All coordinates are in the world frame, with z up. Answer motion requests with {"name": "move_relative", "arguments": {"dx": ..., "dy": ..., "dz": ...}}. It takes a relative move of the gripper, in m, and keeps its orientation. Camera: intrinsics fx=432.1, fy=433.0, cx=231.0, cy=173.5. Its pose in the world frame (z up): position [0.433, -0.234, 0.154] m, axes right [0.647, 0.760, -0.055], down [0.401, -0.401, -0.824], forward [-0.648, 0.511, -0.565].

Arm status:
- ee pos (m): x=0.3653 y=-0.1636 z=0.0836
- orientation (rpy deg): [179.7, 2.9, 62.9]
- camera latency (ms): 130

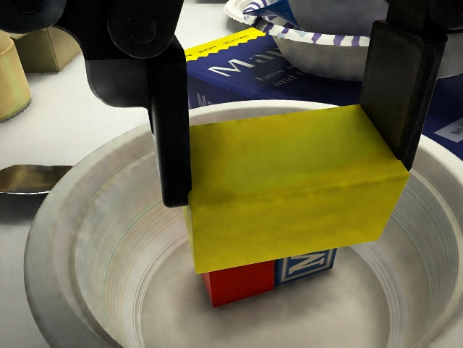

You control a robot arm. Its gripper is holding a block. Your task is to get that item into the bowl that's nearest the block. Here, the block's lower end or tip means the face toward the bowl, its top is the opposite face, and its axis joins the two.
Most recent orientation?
[179.7, 2.9, 62.9]

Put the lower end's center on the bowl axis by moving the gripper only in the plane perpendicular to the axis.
{"name": "move_relative", "arguments": {"dx": -0.0172, "dy": 0.0090, "dz": 0.0000}}
